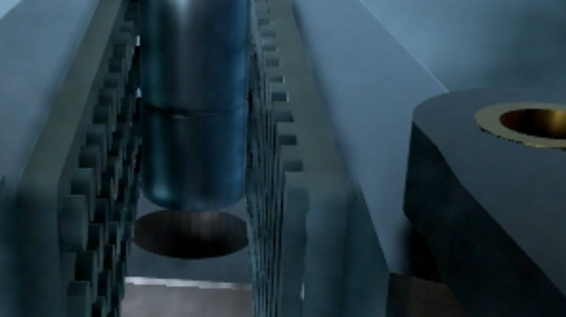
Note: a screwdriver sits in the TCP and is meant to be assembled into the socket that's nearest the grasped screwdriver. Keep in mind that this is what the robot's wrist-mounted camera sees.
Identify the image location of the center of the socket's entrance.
(191, 232)
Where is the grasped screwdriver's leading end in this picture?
(193, 192)
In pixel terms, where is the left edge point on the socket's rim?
(128, 230)
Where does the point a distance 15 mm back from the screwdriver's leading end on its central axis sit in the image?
(194, 51)
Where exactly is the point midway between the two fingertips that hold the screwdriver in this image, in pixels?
(195, 86)
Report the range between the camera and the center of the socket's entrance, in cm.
11.8 cm
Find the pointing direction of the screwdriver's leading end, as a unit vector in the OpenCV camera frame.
[-0.02, 0.87, 0.49]
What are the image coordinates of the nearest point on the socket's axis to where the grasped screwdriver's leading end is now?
(192, 181)
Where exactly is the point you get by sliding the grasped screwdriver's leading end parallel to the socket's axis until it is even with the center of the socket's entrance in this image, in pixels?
(192, 244)
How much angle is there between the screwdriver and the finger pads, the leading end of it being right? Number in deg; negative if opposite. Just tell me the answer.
0
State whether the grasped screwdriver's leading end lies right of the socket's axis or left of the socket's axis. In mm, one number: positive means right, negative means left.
0.1
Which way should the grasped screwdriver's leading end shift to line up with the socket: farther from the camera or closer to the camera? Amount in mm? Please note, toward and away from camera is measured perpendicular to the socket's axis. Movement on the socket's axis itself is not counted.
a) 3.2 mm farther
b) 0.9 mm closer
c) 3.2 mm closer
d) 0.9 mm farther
a
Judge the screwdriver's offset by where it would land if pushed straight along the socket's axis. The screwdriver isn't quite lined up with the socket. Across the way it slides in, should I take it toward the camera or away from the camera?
away
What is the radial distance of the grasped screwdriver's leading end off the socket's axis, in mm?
3.2 mm
